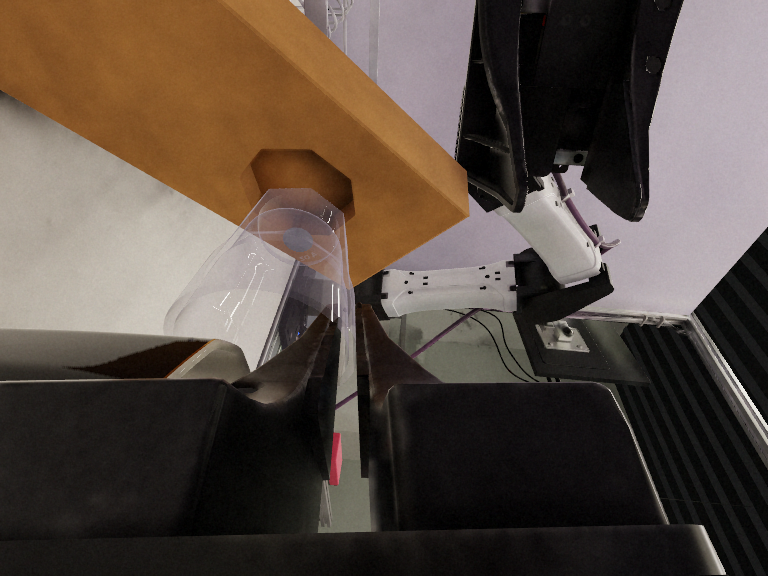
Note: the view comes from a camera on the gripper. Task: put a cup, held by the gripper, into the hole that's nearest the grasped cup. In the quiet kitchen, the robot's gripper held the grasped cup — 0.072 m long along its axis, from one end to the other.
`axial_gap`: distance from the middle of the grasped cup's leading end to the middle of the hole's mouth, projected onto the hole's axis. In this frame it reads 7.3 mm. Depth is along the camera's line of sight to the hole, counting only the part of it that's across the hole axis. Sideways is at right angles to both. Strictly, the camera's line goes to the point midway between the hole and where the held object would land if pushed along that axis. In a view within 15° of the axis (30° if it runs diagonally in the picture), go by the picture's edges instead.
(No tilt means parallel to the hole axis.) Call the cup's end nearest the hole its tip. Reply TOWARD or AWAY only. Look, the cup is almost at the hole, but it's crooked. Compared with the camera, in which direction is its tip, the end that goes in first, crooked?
AWAY
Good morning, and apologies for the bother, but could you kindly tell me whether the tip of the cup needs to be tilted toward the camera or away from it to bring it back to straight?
Toward
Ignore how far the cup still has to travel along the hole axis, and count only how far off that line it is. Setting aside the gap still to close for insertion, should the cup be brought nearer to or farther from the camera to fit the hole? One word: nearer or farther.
nearer
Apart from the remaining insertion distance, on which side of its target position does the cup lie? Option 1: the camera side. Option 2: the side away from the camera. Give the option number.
2
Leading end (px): (299,230)
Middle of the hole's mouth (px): (299,196)
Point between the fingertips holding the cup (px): (348,301)
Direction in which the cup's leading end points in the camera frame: [0.01, -0.68, 0.73]
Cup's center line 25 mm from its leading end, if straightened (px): (287,271)
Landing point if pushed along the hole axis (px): (302,219)
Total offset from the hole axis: 14.1 mm
